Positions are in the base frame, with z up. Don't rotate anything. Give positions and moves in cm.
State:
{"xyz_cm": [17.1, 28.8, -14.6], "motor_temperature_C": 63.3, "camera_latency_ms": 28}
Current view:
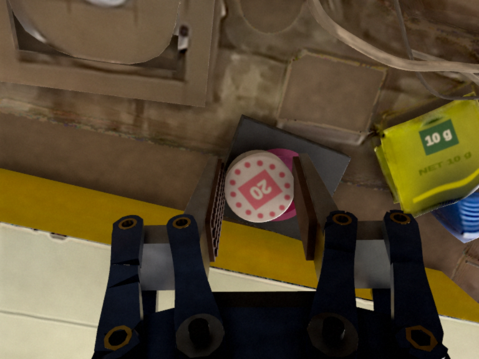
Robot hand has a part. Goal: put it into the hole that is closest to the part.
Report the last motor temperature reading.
63.3 C
